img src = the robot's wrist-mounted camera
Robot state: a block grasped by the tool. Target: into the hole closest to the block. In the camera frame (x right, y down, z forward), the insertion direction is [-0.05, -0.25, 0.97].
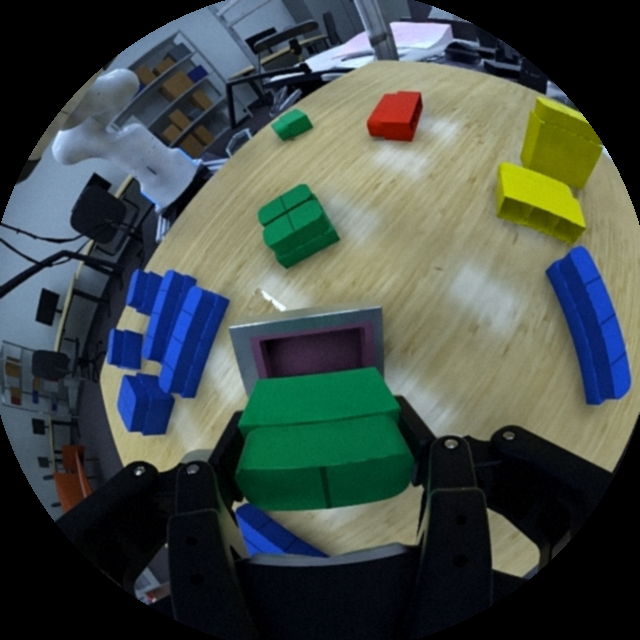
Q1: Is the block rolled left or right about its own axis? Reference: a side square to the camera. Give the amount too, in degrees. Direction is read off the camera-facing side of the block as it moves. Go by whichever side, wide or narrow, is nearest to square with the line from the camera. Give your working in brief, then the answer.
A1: Across its leading end, its midline runs from (262, 404) to (376, 391)
Square to the camera, that would run from (261, 402) to (376, 393)
So it's rolled about 2° left
=> Left, 2°
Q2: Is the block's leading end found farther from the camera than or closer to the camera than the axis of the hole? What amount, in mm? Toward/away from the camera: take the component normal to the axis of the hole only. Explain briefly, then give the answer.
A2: Leading end at (319, 399), hole at (315, 358)
Gap along the axis ≈ 24.7 mm
Pushed straight in, it lands at (317, 377)
Its miss has a component of 19.4 px farther from the camera
Scale that way ≈ 1.43 px/mm
Offset = 19.4 / 1.43 = 13.6 mm
=> Farther, 13.6 mm
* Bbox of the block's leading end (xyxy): [256, 366, 376, 425]
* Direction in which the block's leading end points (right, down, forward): [-0.04, -0.23, 0.97]
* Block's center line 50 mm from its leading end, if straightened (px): (326, 473)
